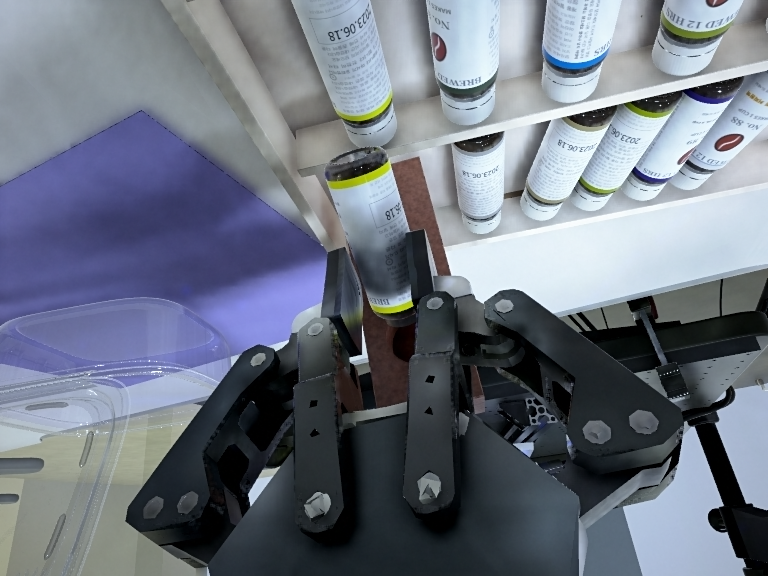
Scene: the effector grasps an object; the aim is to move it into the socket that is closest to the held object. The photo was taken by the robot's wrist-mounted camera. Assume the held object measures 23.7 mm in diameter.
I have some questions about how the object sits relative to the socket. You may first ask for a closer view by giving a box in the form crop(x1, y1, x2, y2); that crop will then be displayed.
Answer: crop(220, 10, 610, 400)
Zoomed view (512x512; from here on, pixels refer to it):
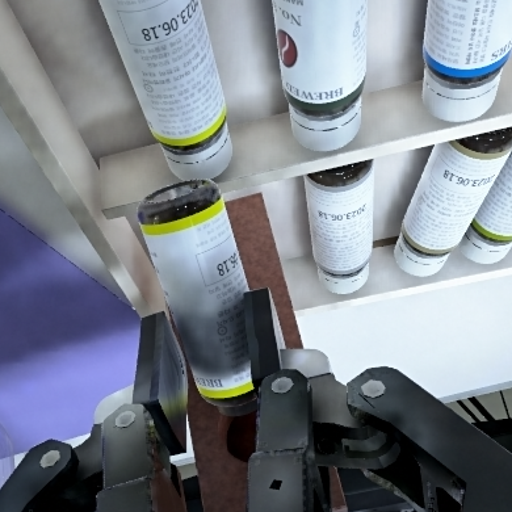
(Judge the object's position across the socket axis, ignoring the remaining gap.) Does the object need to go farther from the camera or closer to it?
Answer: Closer to the camera, by 6 mm.
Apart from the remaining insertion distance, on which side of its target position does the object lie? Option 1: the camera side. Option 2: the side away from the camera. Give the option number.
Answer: 2
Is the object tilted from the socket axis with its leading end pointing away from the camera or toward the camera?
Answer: Toward
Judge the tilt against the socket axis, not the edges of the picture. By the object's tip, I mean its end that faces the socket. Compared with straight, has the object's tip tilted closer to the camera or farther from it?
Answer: Closer to the camera.
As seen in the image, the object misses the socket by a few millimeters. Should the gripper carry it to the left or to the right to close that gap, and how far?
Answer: To the right, 2 mm
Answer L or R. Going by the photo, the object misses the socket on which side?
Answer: L
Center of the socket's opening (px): (258, 424)
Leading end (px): (242, 401)
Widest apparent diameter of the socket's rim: 81 px
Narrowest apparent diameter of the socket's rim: 76 px
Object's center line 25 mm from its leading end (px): (220, 333)
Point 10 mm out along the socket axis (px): (254, 413)
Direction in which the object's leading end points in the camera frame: [0.28, 0.84, 0.46]
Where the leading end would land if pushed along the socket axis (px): (246, 410)
